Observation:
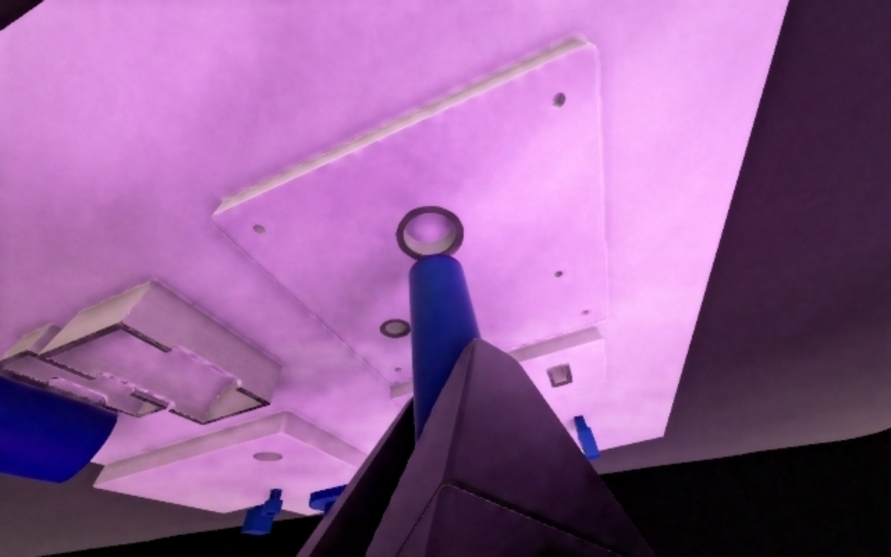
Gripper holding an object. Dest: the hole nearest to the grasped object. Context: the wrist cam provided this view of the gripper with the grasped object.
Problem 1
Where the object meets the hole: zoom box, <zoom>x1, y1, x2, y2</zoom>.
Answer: <zoom>300, 120, 590, 410</zoom>
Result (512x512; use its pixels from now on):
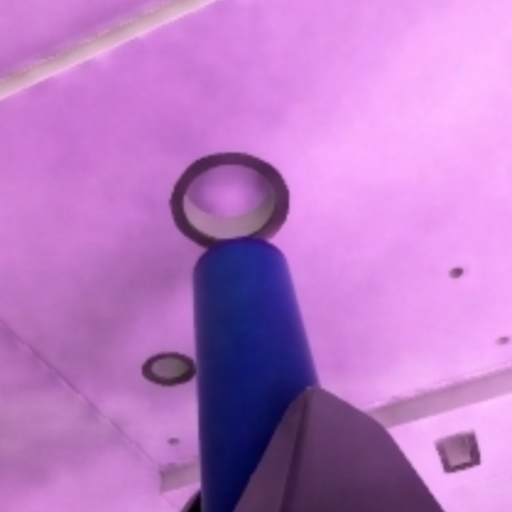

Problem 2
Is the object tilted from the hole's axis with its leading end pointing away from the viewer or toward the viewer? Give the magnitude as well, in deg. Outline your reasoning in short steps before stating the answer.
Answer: If it were straight, the object would be seen about 43° from end-on
It's seen about 39° from end-on
Its tail end leans 43 - 39 = 4° toward the viewer, so its leading end points away from the viewer
So: 4° away

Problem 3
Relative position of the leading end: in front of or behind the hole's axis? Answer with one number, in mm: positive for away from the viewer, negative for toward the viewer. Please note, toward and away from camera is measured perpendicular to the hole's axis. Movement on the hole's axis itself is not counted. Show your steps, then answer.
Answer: Leading end at [241, 275], hole at [230, 205]
Gap along the axis ≈ 17.1 mm
Pushed straight in, it lands at [234, 213]
Its miss has a component of 8.2 px away from the viewer
Scale that way ≈ 4.43 px/mm
Offset = 8.2 / 4.43 = 1.9 mm
So: 1.9
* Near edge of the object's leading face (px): [236, 235]
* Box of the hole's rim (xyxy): [183, 165, 276, 241]
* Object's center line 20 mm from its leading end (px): [254, 366]
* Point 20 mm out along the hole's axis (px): [237, 280]
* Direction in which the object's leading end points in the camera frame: [-0.12, -0.62, 0.77]
